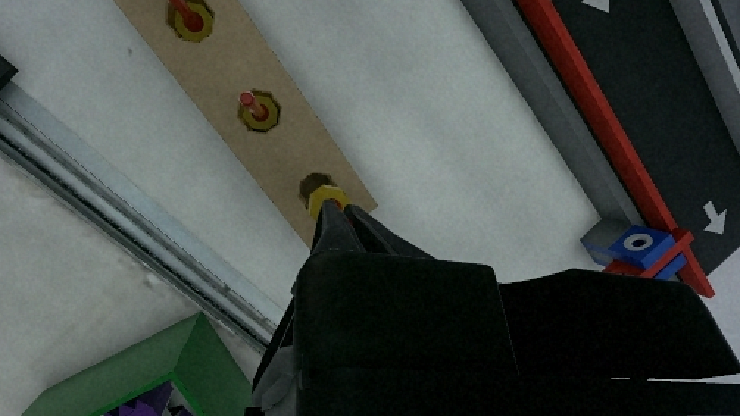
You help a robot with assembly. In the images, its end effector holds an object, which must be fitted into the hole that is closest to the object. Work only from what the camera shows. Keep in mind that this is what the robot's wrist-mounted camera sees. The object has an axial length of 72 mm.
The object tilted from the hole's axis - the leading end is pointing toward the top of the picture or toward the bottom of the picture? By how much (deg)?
Can't tell exactly from this view: somewhere between 38° up and 37° down. I'd look again from closer, or from another side.
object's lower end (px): [323, 198]
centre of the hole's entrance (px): [318, 192]
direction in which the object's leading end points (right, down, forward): [-0.20, -0.20, 0.96]

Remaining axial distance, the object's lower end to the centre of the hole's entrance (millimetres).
Can't tell exactly from nearly end-on: about 0 to 22 mm. A side view would help.
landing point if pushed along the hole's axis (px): [320, 194]
